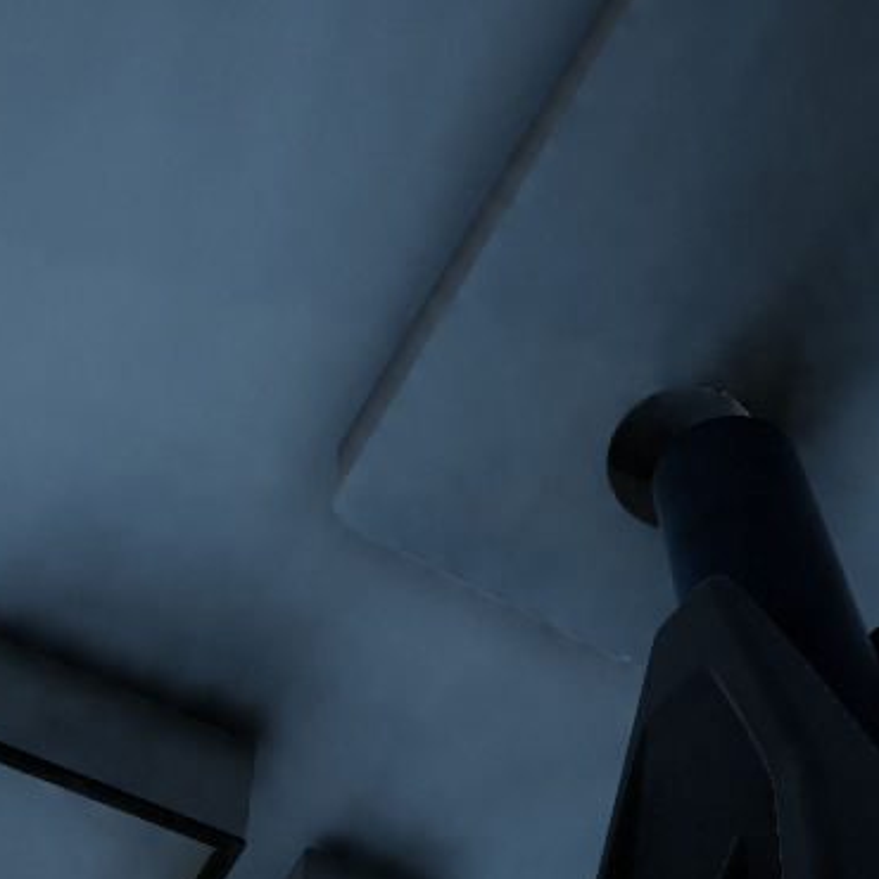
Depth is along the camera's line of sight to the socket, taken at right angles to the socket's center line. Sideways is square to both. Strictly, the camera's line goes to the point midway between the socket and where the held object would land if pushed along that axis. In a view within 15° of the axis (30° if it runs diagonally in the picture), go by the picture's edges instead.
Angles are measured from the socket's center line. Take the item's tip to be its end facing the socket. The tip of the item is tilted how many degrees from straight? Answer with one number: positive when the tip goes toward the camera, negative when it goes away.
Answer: +7°

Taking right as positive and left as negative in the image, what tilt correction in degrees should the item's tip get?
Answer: -7°

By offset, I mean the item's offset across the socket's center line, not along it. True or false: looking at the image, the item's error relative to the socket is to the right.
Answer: True

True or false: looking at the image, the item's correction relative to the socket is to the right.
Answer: False

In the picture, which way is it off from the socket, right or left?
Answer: right
